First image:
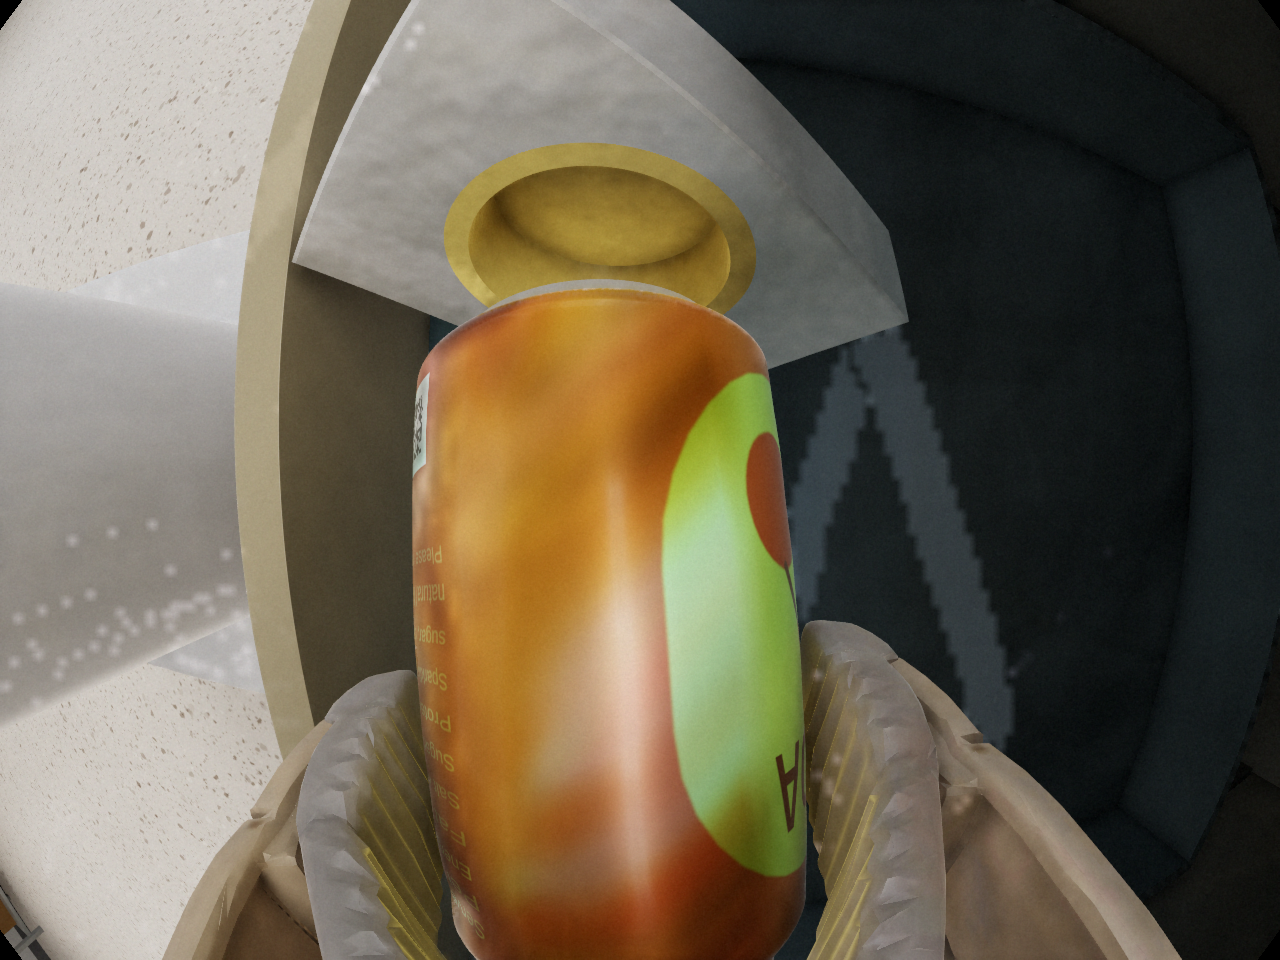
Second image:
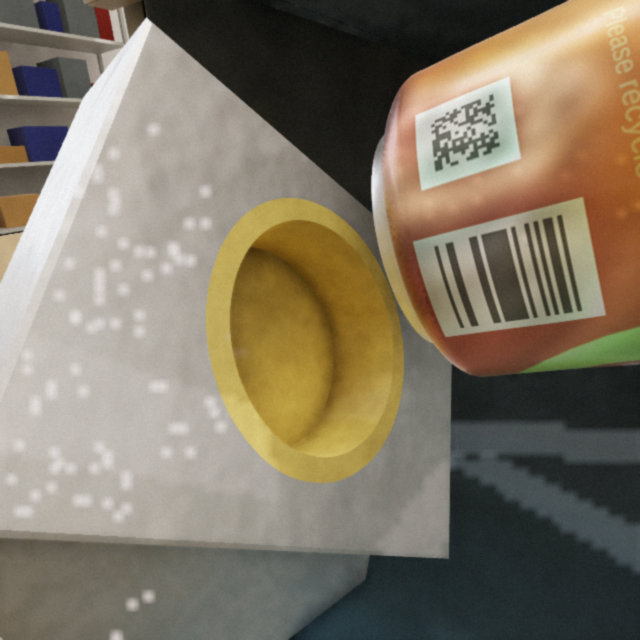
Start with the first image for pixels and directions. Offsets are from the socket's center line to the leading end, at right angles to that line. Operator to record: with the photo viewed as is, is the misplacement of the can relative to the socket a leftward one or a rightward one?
Rightward
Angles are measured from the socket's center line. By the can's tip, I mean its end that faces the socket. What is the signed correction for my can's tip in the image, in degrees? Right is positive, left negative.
8°
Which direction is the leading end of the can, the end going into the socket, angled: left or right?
left
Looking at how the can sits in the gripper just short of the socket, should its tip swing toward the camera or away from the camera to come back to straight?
Its tip should swing 3° away from the camera.
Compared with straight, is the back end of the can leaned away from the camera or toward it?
Away from the camera
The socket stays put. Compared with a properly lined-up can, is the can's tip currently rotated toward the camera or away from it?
The tip is rotated 3° toward the camera.
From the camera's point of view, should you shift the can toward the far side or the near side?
The far side
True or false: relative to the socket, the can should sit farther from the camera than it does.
True
